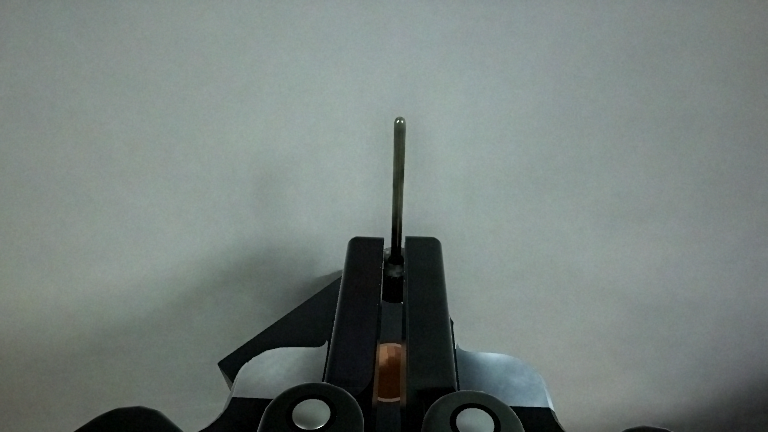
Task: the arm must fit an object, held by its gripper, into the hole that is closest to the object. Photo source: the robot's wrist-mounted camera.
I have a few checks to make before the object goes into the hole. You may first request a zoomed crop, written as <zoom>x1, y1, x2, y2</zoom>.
<zoom>220, 62, 590, 432</zoom>
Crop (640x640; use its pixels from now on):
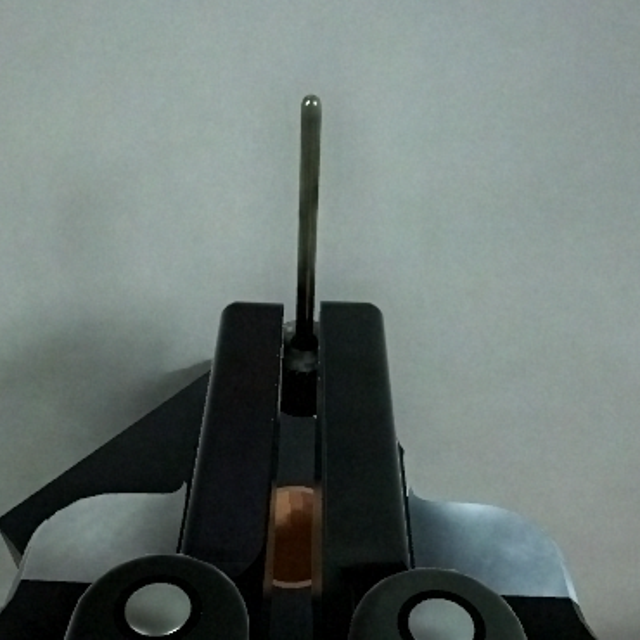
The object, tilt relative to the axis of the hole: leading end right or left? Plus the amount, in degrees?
left, 3 deg
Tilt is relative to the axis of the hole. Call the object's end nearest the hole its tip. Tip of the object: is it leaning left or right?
Left.
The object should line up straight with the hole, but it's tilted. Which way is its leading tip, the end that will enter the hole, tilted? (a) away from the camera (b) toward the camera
b
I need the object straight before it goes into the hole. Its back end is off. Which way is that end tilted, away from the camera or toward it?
Away from the camera.
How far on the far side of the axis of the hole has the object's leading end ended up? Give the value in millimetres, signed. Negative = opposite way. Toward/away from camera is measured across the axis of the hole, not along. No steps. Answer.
7.9
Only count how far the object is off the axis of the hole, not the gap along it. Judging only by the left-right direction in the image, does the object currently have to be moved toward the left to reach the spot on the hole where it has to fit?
Yes
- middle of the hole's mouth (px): [292, 535]
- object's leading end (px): [302, 392]
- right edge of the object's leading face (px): [337, 391]
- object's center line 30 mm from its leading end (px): [309, 178]
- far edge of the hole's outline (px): [290, 490]
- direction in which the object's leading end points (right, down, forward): [-0.01, 0.73, 0.68]
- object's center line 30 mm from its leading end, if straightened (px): [290, 185]
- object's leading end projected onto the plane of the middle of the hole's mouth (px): [307, 476]
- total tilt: 4 deg
